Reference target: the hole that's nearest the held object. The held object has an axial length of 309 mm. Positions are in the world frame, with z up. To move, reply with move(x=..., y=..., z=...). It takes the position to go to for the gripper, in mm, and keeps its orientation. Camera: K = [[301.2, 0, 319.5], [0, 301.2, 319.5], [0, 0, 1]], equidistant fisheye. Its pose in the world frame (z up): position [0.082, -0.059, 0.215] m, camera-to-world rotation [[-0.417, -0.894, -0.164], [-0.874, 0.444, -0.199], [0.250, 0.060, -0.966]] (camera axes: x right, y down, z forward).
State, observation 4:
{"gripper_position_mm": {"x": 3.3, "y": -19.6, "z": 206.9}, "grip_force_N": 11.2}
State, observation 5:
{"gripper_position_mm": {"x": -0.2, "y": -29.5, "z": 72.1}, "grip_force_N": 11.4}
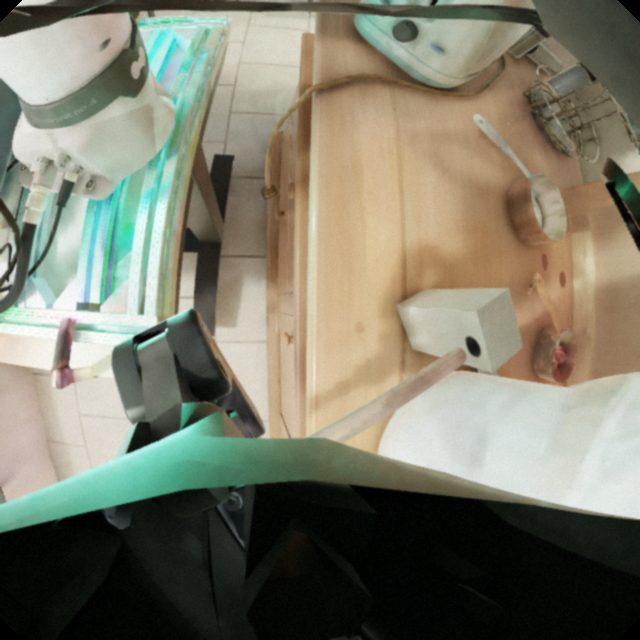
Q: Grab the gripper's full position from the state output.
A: {"x": -0.2, "y": -29.5, "z": 72.1}
